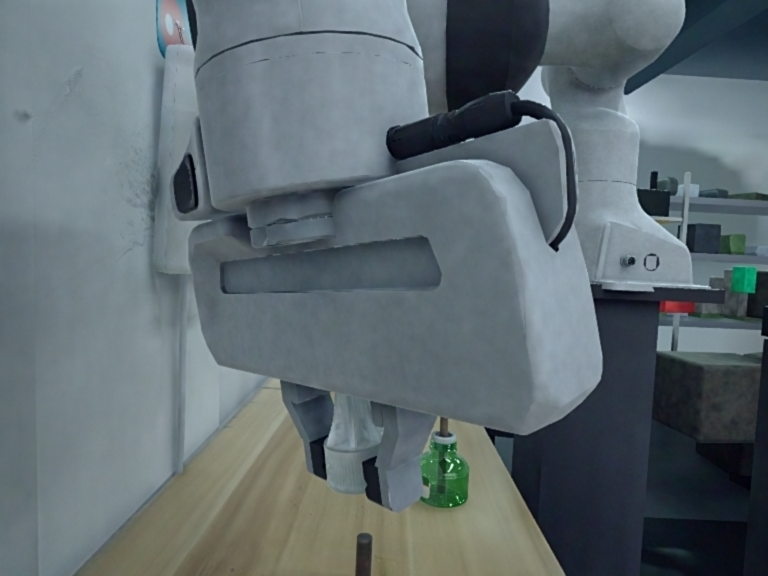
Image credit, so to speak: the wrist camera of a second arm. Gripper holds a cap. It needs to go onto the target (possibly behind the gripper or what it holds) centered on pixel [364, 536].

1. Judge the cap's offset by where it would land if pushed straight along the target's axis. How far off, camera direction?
3.9 mm too close to the camera.
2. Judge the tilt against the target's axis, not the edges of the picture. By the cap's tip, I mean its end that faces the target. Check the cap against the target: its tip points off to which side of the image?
Right
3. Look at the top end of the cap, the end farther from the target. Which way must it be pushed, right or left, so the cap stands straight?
Right
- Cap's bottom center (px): (361, 477)
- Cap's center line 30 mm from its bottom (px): (353, 408)
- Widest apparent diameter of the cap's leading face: 69 px
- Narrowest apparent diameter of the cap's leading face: 30 px
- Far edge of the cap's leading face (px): (362, 463)
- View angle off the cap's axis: 65 deg
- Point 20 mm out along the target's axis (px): (366, 491)
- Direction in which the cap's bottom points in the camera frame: [0.11, 0.99, 0.07]
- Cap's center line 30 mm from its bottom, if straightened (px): (364, 407)
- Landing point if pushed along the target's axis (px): (358, 541)
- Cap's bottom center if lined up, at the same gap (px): (367, 474)
